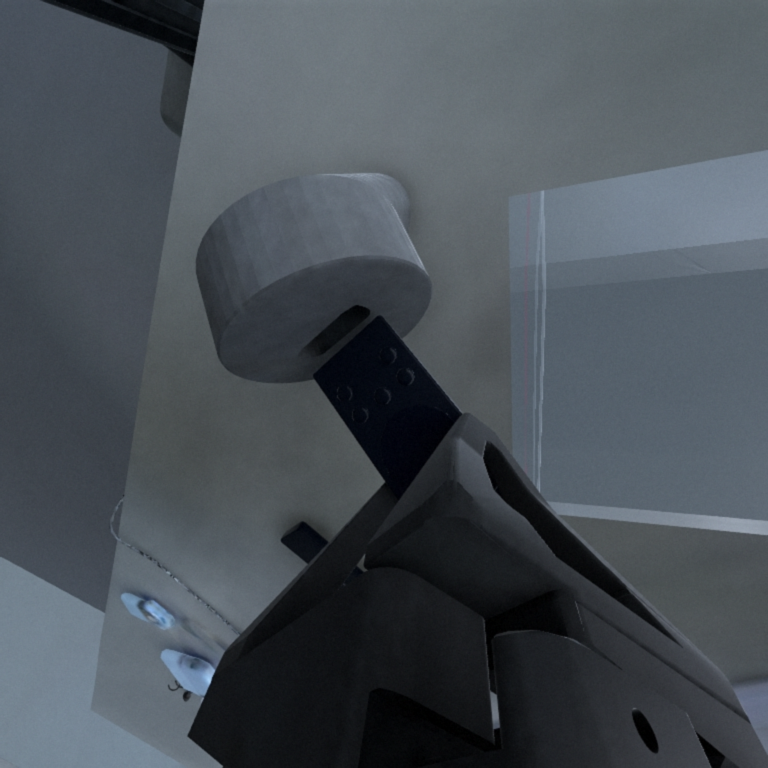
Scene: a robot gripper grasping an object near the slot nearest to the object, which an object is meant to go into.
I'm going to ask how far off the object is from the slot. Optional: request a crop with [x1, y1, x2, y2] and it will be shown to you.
[250, 280, 490, 520]
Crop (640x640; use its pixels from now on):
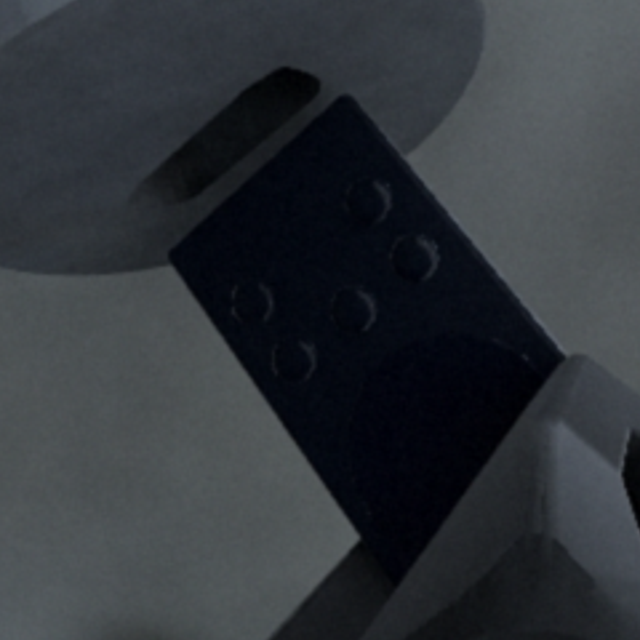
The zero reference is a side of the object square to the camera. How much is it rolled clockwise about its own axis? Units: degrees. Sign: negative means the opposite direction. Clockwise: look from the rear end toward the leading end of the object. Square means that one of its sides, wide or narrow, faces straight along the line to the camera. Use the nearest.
-12
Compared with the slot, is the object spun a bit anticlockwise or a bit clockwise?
clockwise
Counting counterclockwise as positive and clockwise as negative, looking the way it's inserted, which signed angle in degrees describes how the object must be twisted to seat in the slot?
19°
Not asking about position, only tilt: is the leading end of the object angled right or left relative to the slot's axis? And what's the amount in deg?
left, 14°
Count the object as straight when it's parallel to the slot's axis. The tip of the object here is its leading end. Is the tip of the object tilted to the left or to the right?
The tip is tilted to the left.
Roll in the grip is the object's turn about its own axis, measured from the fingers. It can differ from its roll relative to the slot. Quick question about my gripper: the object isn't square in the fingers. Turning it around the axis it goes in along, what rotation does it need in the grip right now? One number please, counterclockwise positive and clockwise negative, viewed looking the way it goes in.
18°
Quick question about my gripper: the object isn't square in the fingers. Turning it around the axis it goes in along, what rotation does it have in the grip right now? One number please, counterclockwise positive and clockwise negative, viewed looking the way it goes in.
-18°
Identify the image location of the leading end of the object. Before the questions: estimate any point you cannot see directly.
(263, 178)
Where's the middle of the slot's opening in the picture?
(222, 144)
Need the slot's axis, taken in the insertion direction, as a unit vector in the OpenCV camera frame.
[-0.37, -0.89, 0.29]
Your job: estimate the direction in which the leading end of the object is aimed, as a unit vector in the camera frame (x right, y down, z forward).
[-0.58, -0.76, 0.28]
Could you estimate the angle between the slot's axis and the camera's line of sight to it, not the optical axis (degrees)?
63°
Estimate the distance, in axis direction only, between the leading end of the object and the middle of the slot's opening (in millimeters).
8 mm
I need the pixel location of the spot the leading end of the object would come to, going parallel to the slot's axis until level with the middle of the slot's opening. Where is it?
(246, 135)
